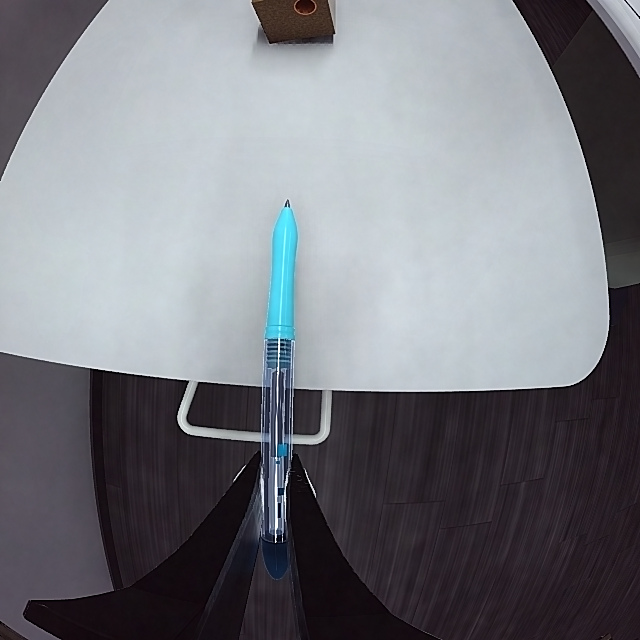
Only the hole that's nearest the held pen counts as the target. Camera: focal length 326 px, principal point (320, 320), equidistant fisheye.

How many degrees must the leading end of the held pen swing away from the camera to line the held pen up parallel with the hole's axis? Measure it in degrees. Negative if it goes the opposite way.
-7.6
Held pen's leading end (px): (287, 199)
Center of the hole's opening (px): (305, 6)
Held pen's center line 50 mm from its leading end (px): (280, 325)
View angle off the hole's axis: 30.5 degrees
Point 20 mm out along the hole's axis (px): (303, 21)
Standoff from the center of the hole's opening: 142.8 mm
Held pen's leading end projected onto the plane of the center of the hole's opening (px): (306, 6)
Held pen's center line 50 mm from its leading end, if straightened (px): (281, 328)
